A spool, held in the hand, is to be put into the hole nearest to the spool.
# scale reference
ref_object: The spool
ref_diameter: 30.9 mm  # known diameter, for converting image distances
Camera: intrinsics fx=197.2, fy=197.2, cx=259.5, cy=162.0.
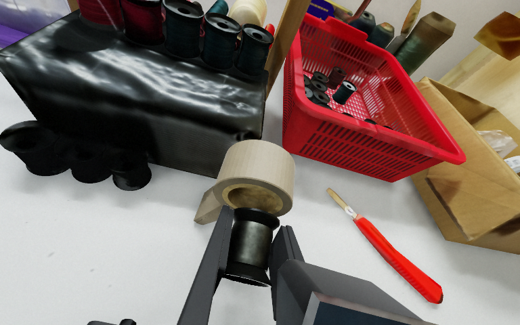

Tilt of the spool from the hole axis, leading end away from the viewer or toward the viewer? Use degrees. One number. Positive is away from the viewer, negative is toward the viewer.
-3

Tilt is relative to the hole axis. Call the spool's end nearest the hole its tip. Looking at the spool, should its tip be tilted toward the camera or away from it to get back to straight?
away

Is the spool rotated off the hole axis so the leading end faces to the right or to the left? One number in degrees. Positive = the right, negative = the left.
1

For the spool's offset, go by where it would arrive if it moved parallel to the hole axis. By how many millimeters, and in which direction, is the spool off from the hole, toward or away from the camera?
5 mm away from the camera

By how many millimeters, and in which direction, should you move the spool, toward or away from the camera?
5 mm toward the camera
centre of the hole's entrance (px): [252, 201]
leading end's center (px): [255, 218]
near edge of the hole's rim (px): [254, 188]
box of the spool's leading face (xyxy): [231, 207, 280, 227]
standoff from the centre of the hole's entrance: 9 mm
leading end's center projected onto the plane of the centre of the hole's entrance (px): [257, 206]
